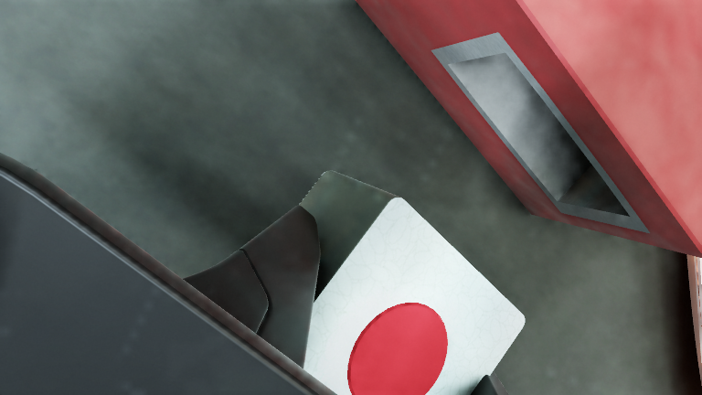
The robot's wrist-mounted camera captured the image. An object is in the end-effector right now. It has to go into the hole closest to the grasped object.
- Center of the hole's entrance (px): (534, 137)
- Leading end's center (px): (429, 243)
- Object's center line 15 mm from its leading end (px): (377, 314)
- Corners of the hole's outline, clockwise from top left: (446, 64), (506, 52), (631, 216), (556, 201)
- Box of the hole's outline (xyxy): [446, 52, 631, 216]
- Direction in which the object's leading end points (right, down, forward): [0.60, -0.79, 0.14]
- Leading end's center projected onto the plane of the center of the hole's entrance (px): (550, 118)
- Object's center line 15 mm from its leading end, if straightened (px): (368, 305)

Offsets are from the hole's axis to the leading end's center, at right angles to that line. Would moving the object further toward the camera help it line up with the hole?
No

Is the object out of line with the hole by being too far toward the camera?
Yes

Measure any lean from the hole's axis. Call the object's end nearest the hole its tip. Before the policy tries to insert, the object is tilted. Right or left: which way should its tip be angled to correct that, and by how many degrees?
Right, 7.9 degrees

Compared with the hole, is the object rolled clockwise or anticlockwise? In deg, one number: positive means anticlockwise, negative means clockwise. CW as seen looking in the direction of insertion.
-13.9

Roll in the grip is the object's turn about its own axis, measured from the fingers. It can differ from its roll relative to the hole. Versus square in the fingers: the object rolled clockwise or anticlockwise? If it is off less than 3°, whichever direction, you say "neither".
Clockwise
